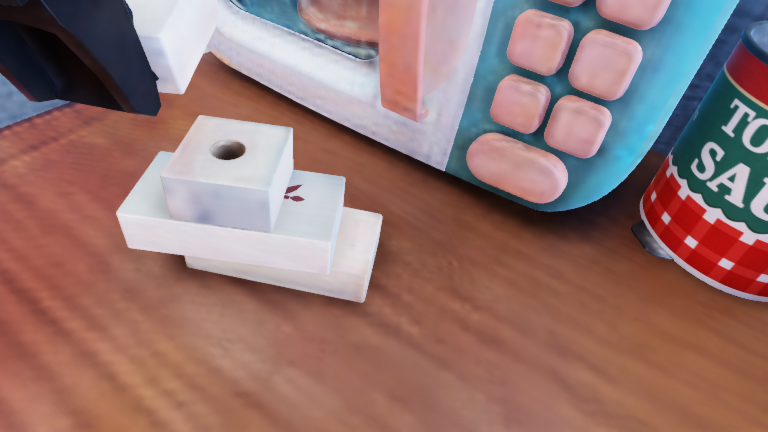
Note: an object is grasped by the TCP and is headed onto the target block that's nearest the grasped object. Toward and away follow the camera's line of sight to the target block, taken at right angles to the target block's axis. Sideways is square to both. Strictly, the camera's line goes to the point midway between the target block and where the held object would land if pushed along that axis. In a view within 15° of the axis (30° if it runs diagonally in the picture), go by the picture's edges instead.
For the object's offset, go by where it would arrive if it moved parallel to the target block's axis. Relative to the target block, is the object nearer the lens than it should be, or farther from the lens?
Farther
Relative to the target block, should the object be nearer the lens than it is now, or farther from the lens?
Nearer
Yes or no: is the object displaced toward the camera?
No
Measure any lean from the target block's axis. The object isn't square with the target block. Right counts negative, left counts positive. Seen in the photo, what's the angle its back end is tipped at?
8°
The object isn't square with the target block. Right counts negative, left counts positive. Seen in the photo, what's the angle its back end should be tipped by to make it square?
-8°
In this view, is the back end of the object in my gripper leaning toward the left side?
Yes
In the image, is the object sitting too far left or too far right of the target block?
Left
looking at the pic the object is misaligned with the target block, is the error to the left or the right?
to the left
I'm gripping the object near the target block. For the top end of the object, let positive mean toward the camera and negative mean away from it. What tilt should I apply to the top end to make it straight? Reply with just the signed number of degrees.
-10
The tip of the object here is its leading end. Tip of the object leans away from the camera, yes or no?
Yes
